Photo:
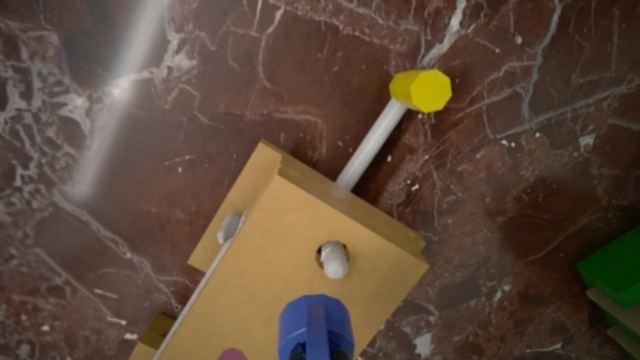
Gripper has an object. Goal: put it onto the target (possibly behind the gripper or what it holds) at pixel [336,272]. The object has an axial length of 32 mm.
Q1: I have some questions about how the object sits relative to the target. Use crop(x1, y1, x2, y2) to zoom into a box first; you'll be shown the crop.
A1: crop(240, 210, 390, 360)
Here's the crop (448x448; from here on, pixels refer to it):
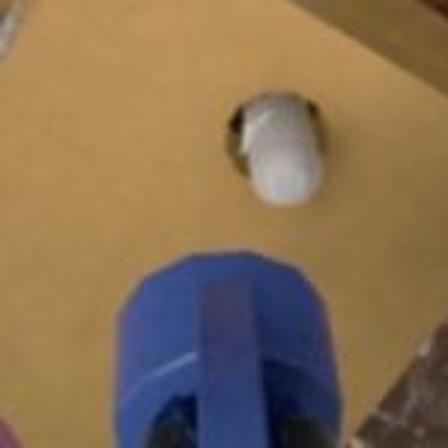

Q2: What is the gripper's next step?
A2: Swing the object's back end 12° nearer to the camera, pivoting on its leading end. Move the object 9 mm to the right and 2 mm further from the camera. Then push it straight on.

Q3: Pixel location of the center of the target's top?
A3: (288, 186)

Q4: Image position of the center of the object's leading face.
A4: (222, 324)

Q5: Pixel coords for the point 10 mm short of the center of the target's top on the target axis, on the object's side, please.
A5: (296, 230)

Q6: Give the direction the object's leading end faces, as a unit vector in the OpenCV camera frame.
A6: [-0.06, -0.47, 0.88]

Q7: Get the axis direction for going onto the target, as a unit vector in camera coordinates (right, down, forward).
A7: [-0.05, -0.27, 0.96]

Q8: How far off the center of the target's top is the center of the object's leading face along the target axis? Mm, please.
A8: 27 mm

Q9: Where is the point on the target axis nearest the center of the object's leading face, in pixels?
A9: (313, 325)

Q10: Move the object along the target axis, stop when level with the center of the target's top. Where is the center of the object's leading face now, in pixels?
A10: (215, 184)

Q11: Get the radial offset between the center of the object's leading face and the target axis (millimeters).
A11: 9 mm
